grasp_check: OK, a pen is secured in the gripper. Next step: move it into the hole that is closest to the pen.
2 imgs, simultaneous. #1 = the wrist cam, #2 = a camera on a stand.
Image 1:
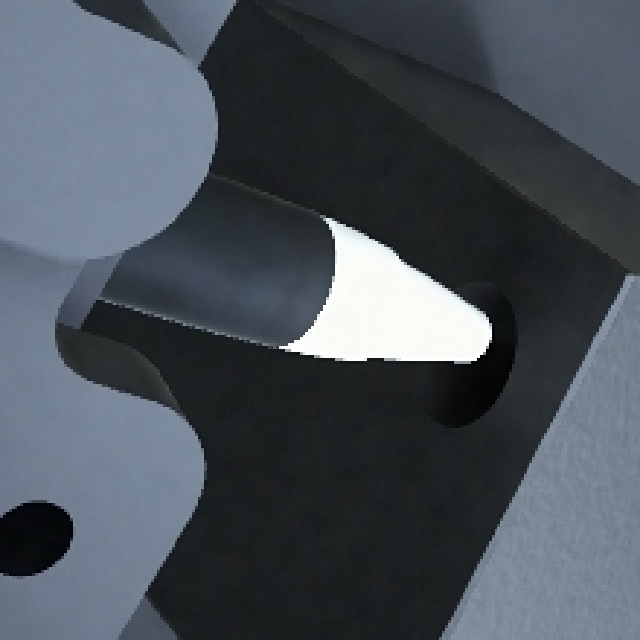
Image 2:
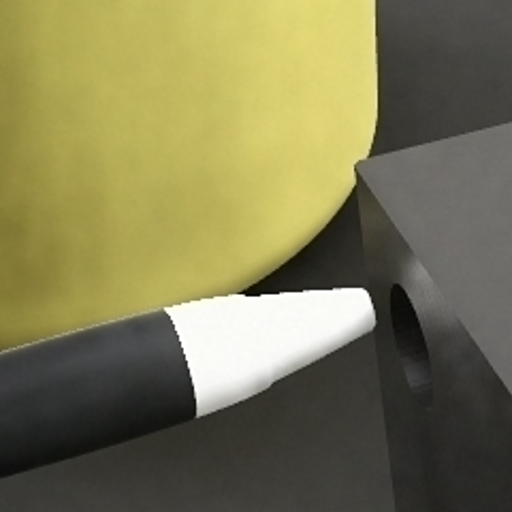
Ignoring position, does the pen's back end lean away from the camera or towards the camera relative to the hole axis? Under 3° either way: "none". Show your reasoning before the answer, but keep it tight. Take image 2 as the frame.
Leading end at x=369, y=308
30 mm back along its center line: x=54, y=399
If it were straight, that would be at x=52, y=390
The difference has a component of 0.2 px away from the camera
At about 1.33 px/mm, that's 0.2 / 1.33 = 0.2 mm
Its back end leans asin(0.2 / 30) = 0° that way
=> none
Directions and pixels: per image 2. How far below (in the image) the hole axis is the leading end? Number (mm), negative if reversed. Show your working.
Leading end at x=369, y=308, hole at x=411, y=346
Gap along the axis ≈ 2.9 mm
Pushed straight in, it lands at x=399, y=300
Its miss has a component of 48.0 px up in the image
Scale that way ≈ 10.89 px/mm
Offset = 48.0 / 10.89 = 4.4 mm
=> -4.4
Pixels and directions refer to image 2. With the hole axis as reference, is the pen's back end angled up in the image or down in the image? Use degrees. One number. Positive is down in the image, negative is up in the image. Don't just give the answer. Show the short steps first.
Leading end at x=369, y=308
30 mm back along its center line: x=54, y=399
If it were straight, that would be at x=52, y=390
The difference has a component of 9.1 px down in the image
At about 11.18 px/mm, that's 9.1 / 11.18 = 0.8 mm
Its back end leans asin(0.8 / 30) = 2° that way, so its leading end points up in the image
=> 2
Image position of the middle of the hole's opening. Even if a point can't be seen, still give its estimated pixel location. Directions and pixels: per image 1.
x=464, y=353
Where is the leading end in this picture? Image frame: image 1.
x=476, y=337
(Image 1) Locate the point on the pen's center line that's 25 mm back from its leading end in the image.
x=220, y=255
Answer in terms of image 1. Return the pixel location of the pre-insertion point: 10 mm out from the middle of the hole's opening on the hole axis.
x=371, y=324
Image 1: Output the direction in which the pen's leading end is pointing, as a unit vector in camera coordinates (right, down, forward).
[0.77, 0.32, 0.56]
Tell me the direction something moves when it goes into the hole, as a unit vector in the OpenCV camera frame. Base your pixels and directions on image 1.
[0.75, 0.32, 0.58]
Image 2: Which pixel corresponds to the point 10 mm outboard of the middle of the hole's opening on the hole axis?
x=308, y=374
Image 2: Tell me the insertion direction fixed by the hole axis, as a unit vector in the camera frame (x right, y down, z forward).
[0.94, -0.24, 0.25]
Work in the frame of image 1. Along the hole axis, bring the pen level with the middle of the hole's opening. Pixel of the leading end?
x=502, y=346
